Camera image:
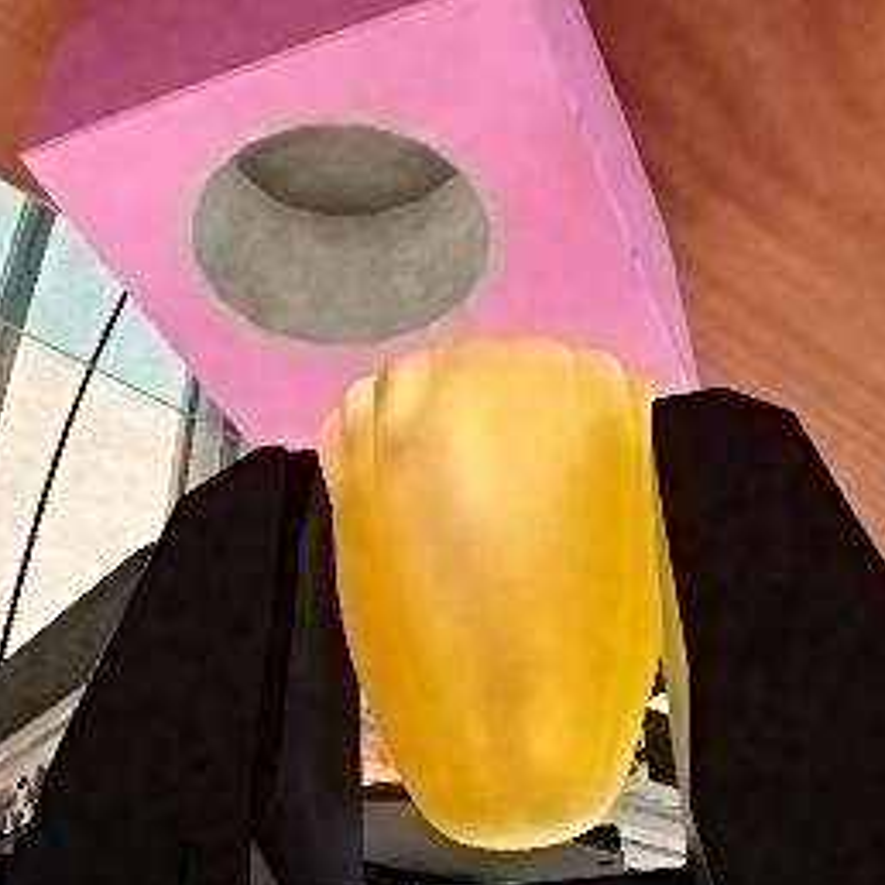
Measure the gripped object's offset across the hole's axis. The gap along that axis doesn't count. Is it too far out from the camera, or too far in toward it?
Too far in toward the camera, 3 mm.
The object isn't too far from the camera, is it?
No, it isn't.
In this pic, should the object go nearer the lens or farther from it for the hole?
Farther
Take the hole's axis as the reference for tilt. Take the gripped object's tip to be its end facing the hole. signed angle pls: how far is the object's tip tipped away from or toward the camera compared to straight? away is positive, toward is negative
-5.1°
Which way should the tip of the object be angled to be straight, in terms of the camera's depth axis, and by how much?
Away from the camera, 5.1°
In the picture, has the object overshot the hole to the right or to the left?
It has overshot to the right.
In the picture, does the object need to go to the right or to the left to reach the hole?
It needs to go to the left.
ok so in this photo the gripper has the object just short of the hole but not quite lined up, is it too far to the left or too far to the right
too far to the right
